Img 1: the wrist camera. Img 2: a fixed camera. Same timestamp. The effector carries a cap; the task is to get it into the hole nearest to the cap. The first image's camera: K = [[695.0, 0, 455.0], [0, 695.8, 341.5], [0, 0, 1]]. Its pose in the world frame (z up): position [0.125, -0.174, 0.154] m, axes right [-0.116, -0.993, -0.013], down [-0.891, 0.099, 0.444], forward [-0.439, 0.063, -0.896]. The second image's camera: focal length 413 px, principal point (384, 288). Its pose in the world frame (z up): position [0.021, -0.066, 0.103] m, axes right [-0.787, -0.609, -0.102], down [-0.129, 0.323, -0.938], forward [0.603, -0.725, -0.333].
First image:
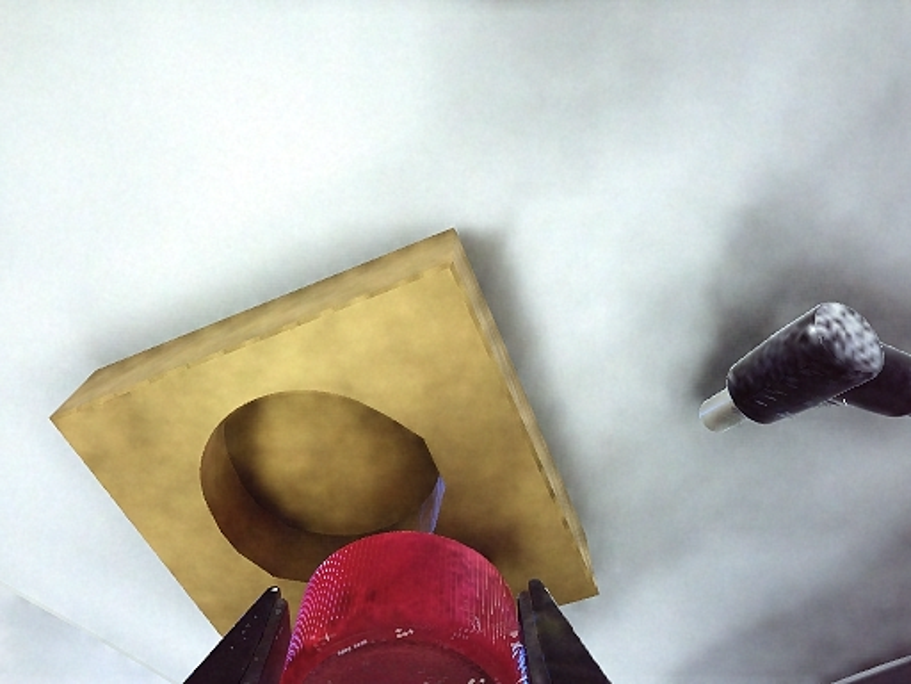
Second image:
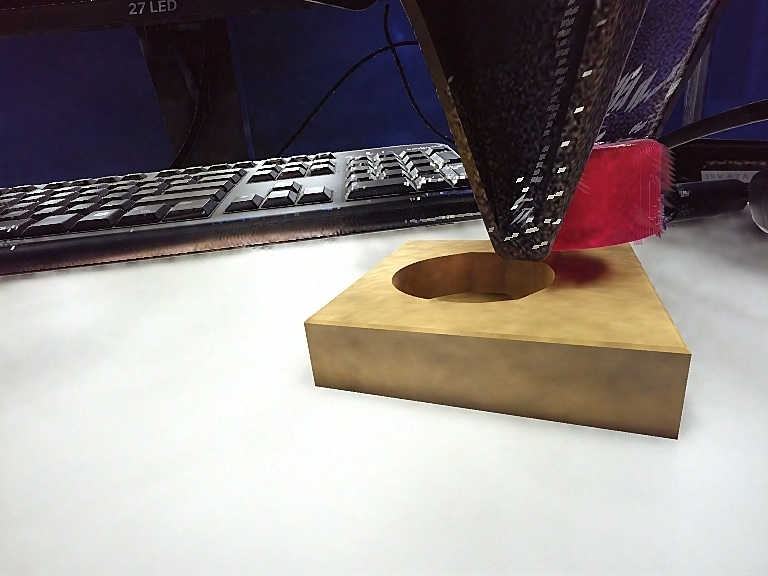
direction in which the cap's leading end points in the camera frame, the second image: [0.15, 0.95, 0.27]
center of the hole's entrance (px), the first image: (322, 496)
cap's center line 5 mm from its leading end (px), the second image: (576, 214)
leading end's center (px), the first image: (414, 619)
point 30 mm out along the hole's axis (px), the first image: (270, 675)
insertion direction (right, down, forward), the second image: [0.10, 0.94, 0.33]
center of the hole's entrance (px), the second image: (471, 273)
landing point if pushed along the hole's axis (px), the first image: (416, 586)
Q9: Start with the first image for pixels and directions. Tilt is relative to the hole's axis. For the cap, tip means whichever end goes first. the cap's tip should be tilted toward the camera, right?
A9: yes
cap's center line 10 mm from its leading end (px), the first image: (409, 674)
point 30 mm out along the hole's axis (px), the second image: (467, 132)
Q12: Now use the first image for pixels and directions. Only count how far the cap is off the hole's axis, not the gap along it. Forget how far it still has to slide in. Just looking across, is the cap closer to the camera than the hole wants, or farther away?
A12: farther away
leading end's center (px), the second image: (577, 237)
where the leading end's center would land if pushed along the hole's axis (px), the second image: (575, 267)
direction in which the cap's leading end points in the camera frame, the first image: [0.00, -0.37, 0.93]
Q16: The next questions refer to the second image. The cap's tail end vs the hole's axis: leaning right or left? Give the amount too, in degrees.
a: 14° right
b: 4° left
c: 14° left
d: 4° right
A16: b
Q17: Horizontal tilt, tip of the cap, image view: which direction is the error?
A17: Right
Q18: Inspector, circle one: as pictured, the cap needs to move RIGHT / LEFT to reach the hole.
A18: Left
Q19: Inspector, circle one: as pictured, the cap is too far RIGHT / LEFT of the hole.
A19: Right
